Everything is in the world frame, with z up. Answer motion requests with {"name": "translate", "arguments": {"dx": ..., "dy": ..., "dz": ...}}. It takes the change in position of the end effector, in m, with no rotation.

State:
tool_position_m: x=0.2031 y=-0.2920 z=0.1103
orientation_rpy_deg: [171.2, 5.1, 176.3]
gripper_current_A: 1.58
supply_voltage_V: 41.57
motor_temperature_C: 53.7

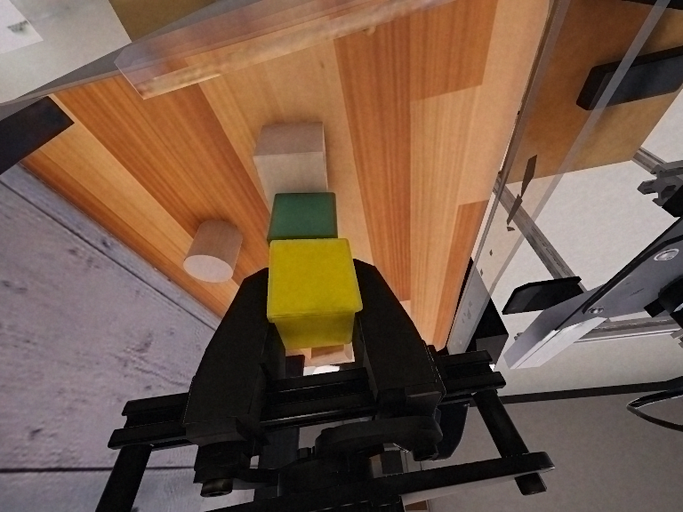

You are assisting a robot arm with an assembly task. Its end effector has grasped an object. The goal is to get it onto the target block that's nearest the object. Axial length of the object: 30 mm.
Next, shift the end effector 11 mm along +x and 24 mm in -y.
{"name": "translate", "arguments": {"dx": 0.0110, "dy": -0.0240, "dz": 0.0000}}
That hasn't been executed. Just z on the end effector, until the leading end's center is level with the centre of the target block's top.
{"name": "translate", "arguments": {"dx": 0.0000, "dy": 0.0000, "dz": -0.0032}}
